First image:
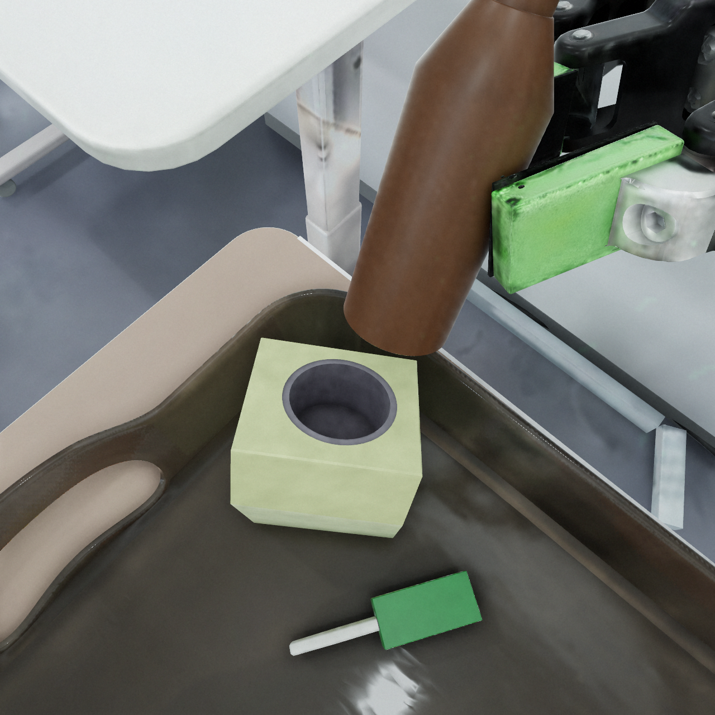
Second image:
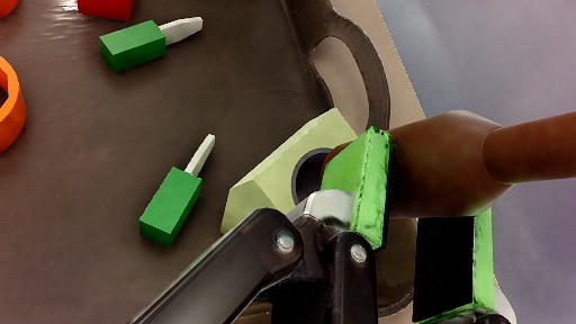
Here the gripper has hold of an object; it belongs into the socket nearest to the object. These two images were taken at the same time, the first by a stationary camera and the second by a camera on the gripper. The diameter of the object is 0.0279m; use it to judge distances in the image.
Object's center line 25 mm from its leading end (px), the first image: [427, 235]
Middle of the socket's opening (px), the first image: [340, 399]
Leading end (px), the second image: [355, 180]
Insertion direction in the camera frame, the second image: [-0.43, 0.19, 0.88]
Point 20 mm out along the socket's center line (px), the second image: [353, 180]
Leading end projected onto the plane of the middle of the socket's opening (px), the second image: [307, 195]
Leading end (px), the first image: [395, 319]
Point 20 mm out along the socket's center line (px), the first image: [349, 351]
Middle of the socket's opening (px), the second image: [328, 188]
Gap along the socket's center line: 37 mm
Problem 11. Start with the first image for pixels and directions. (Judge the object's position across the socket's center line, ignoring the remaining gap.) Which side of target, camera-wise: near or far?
Near.
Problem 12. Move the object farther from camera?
Yes
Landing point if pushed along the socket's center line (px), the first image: [371, 413]
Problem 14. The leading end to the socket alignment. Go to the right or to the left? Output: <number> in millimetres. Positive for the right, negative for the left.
-10
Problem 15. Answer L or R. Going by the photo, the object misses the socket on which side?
R
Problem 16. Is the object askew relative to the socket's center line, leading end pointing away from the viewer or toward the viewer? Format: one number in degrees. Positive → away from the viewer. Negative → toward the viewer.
-2
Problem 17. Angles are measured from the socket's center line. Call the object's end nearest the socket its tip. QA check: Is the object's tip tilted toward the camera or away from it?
The tip is tilted 2° toward the camera.
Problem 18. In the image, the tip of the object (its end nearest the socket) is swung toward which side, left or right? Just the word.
left
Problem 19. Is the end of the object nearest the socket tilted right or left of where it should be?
left
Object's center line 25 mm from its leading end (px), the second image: [394, 174]
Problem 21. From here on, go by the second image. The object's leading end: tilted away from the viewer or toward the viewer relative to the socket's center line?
Away
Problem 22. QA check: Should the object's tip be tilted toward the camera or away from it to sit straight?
The tip should be tilted 4° toward the camera.
